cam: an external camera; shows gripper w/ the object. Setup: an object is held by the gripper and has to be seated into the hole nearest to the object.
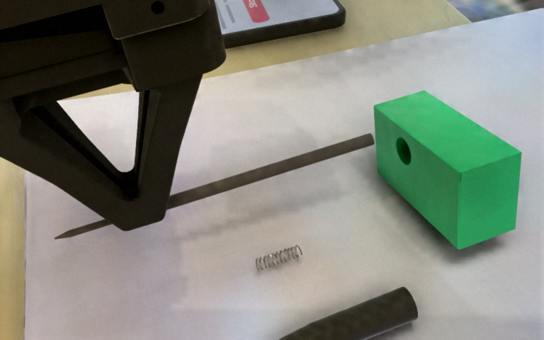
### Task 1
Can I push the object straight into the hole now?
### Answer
No. Tilt the object's back end 6° toward the viewer, pivoting on its leading end. Move the object 7 mm toward the bottom of the picture. Then slide it straight in.
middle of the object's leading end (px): (371, 138)
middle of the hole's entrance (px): (403, 151)
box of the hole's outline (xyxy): [396, 137, 411, 164]
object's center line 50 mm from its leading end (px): (235, 181)
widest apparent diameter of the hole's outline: 29 px
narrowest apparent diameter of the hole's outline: 12 px
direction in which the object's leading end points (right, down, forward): [0.95, -0.30, 0.12]
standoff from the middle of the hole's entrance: 9 mm
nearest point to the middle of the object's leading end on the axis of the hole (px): (379, 158)
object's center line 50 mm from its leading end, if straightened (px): (236, 180)
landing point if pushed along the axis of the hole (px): (395, 131)
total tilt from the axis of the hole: 6°
